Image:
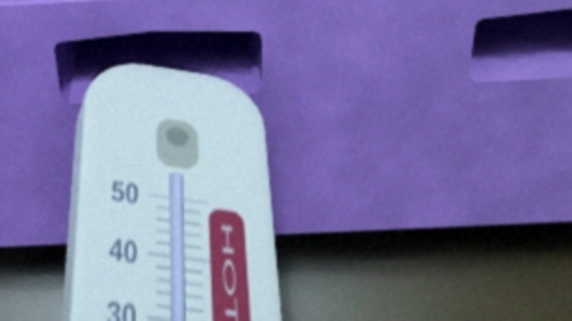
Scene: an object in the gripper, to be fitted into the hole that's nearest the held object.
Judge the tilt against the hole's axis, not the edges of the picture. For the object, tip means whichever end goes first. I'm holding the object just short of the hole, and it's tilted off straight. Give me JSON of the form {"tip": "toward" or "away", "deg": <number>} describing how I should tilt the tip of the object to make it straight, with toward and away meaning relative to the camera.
{"tip": "away", "deg": 16}
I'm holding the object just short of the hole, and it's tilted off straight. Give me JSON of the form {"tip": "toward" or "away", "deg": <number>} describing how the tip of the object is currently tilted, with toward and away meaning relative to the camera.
{"tip": "toward", "deg": 16}
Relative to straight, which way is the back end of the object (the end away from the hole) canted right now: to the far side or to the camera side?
Far side
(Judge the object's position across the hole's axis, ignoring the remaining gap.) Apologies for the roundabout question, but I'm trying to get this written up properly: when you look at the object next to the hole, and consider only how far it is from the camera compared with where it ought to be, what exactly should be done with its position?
Move it closer to the camera
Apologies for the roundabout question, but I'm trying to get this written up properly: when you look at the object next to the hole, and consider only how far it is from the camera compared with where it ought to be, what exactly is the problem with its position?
It's too far from the camera
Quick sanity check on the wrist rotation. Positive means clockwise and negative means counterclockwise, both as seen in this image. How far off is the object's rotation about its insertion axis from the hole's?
17°
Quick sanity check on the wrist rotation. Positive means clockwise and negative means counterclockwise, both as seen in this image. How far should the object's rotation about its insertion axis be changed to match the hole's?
-17°
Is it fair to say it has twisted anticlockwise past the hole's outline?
No
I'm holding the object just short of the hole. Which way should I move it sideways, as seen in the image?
Left.
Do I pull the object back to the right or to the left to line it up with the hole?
left
